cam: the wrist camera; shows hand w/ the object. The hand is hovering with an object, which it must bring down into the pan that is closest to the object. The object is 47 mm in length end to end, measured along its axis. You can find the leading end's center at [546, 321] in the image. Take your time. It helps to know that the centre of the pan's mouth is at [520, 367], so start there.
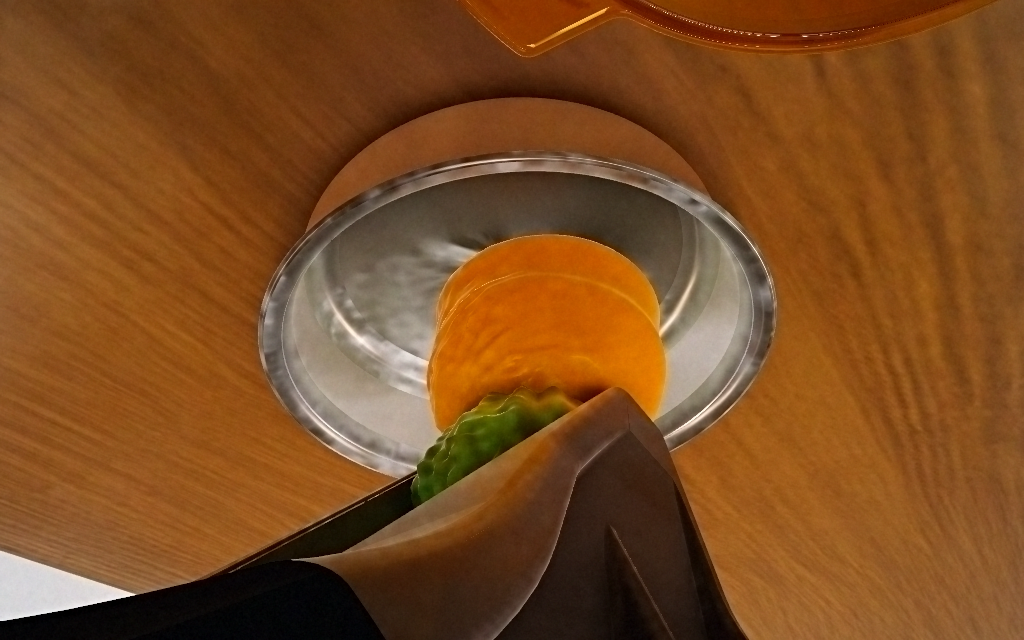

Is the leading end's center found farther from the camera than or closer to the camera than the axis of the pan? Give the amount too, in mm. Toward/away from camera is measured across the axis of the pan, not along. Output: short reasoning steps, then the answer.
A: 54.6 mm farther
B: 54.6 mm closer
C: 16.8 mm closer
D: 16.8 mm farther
Leading end at [546, 321], pan at [520, 367]
Gap along the axis ≈ 3.8 mm
Pushed straight in, it lands at [544, 305]
Its miss has a component of 59.8 px closer to the camera
Scale that way ≈ 3.57 px/mm
Offset = 59.8 / 3.57 = 16.8 mm
Answer: C
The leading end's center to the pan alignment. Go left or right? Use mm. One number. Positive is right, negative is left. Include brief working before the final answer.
Leading end at [546, 321], pan at [520, 367]
Gap along the axis ≈ 3.8 mm
Pushed straight in, it lands at [544, 305]
Its miss has a component of 30.0 px right
Scale that way ≈ 5.47 px/mm
Offset = 30.0 / 5.47 = 5.5 mm
Answer: -5.5
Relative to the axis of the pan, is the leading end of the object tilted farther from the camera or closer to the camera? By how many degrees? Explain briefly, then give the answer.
Leading end at [546, 321]
20 mm back along its center line: [547, 411]
If it were straight, that would be at [558, 418]
The difference has a component of 7.3 px closer to the camera
At about 3.79 px/mm, that's 7.3 / 3.79 = 1.9 mm
Its back end leans asin(1.9 / 20) = 5° that way, so its leading end points farther from the camera
Answer: farther, 5°
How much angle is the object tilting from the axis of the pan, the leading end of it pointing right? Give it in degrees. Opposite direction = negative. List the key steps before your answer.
Leading end at [546, 321]
20 mm back along its center line: [547, 411]
If it were straight, that would be at [558, 418]
The difference has a component of 10.6 px left
At about 6.63 px/mm, that's 10.6 / 6.63 = 1.6 mm
Its back end leans asin(1.6 / 20) = 5° that way, so its leading end points right
Answer: 5
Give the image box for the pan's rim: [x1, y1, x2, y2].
[274, 173, 761, 487]
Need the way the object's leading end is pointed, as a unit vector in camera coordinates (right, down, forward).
[0.03, -0.68, 0.74]
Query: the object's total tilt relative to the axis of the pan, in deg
7°
